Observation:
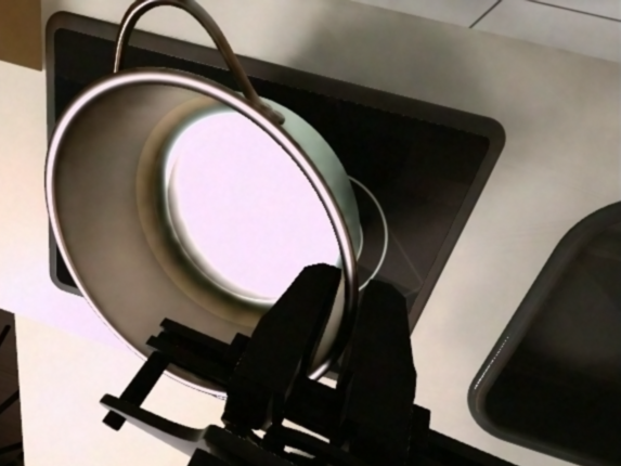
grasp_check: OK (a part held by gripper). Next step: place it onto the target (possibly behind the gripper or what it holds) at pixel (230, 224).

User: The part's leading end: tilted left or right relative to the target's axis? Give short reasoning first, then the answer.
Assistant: Leading end at [246, 221]
50 mm back along its center line: [182, 269]
If it were straight, that would be at [206, 252]
The difference has a component of 28.0 px left
At about 2.76 px/mm, that's 28.0 / 2.76 = 10.1 mm
Its tail end leans asin(10.1 / 50) = 12° that way, so its leading end points right
=> right

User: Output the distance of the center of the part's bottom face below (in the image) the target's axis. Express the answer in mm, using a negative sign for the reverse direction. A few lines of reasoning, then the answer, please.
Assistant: Leading end at [246, 221], target at [230, 224]
Gap along the axis ≈ 54.5 mm
Pushed straight on, it lands at [268, 203]
Its miss has a component of 22.2 px toward the top of the picture
Scale that way ≈ 1.51 px/mm
Offset = 22.2 / 1.51 = 14.7 mm
=> -14.7

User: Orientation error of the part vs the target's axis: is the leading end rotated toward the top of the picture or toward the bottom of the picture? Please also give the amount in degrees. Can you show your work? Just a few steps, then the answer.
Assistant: Leading end at [246, 221]
50 mm back along its center line: [182, 269]
If it were straight, that would be at [206, 252]
The difference has a component of 20.3 px toward the bottom of the picture
At about 2.77 px/mm, that's 20.3 / 2.77 = 7.3 mm
Its tail end leans asin(7.3 / 50) = 8° that way, so its leading end points toward the top of the picture
=> up, 8 degrees
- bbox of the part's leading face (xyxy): [163, 110, 346, 304]
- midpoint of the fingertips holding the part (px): [351, 288]
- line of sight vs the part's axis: 34 degrees
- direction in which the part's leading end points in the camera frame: [0.37, -0.44, 0.82]
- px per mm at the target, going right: 1.4
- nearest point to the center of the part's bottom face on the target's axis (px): [198, 247]
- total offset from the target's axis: 29.6 mm
